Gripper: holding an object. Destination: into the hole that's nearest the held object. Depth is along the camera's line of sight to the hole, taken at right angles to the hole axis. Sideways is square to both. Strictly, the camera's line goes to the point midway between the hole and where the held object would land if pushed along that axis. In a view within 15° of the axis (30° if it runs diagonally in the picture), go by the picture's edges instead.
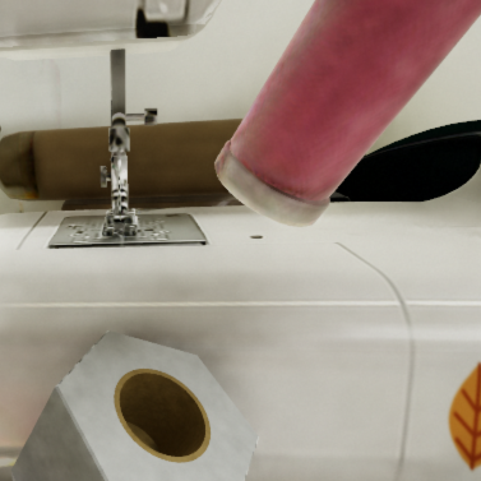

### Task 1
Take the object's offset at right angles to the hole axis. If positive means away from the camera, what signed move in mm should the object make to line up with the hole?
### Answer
-5 mm

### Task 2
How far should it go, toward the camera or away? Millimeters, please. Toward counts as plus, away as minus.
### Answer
+5 mm

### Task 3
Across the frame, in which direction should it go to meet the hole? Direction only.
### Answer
right

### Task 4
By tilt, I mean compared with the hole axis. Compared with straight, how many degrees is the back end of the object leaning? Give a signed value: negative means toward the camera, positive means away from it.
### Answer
-2°
